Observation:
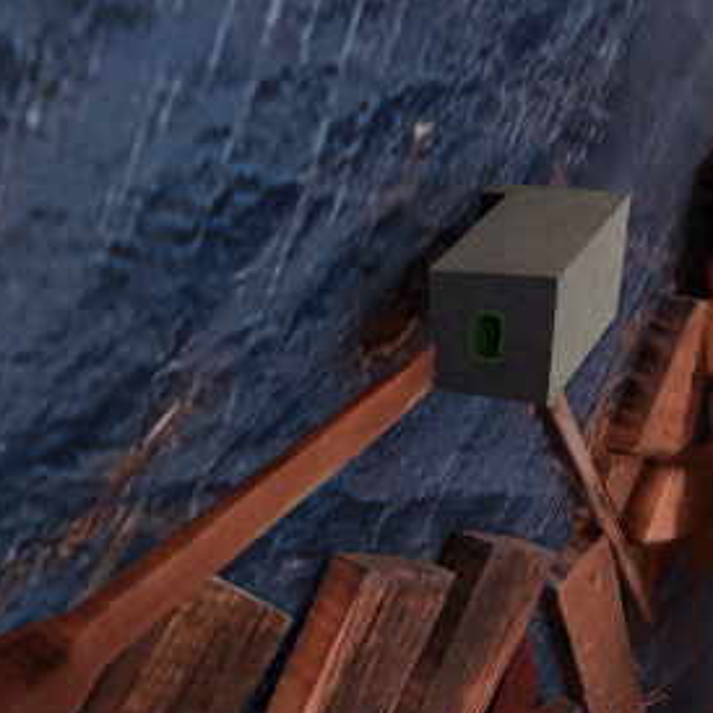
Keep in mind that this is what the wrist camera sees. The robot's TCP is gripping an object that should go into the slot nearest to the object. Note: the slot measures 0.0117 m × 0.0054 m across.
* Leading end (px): [432, 364]
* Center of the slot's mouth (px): [487, 336]
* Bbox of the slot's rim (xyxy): [473, 314, 501, 358]
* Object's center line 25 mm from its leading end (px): [359, 420]
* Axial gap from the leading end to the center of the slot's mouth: 34.9 mm
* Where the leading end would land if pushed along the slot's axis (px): [495, 295]

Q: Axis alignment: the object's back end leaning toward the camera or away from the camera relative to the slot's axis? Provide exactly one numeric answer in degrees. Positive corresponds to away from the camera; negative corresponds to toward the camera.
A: +5.0

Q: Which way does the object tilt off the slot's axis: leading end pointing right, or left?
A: Right

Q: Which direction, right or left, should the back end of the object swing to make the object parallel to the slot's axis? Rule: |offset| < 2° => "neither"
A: Right

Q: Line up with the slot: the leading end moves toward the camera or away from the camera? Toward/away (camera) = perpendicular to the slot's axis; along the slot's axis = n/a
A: Away
